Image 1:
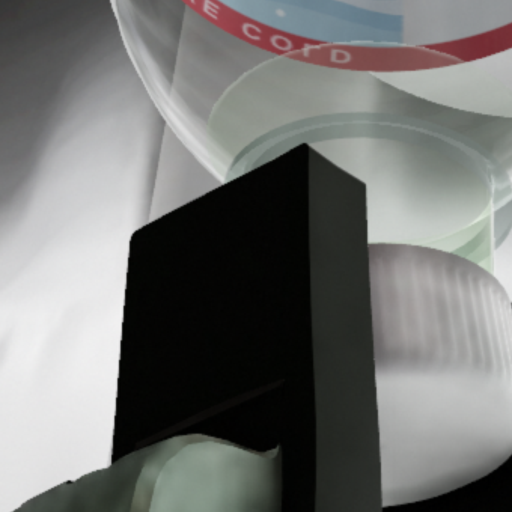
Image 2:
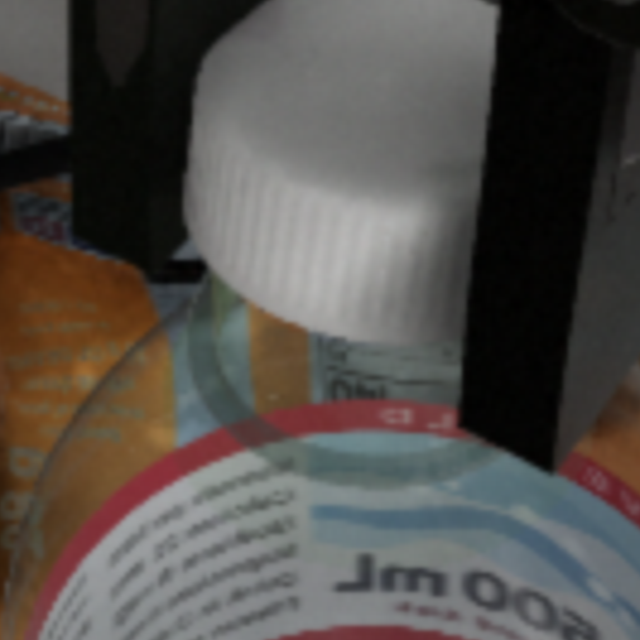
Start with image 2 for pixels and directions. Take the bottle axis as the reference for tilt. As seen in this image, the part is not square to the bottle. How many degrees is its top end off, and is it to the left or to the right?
7 degrees, to the right
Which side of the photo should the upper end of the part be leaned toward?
The left.
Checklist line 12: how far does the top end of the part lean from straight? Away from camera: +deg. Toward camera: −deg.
6°
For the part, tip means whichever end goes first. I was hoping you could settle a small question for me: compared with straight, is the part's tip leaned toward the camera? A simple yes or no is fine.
Yes
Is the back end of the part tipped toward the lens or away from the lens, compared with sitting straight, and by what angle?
Away from the lens, 6°
